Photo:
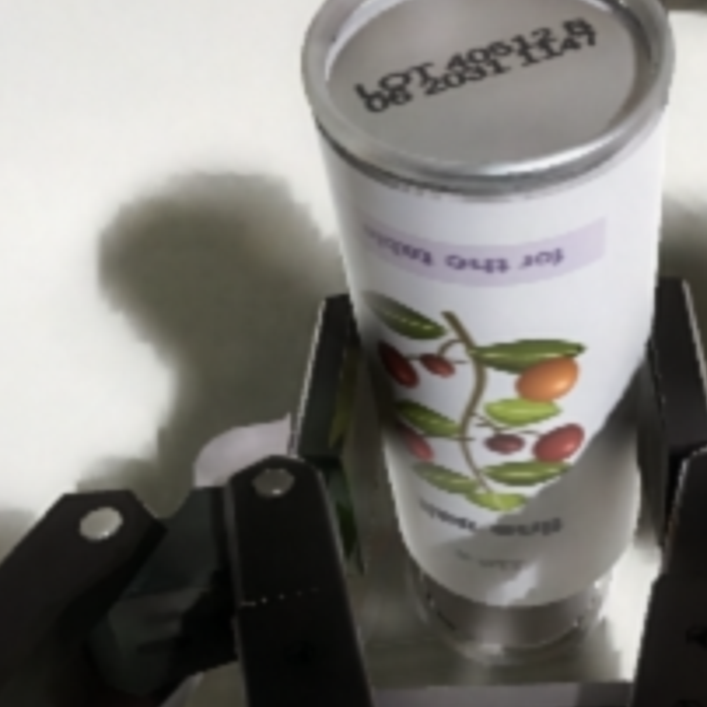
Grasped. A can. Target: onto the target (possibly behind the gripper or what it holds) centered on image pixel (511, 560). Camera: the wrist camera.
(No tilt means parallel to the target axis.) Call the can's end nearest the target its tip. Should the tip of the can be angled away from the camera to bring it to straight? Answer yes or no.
yes

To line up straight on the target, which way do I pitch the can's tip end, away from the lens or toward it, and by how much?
Away from the lens, 8.5°

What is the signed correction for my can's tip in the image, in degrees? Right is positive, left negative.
-6.2°

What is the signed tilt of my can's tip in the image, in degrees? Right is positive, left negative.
6.2°
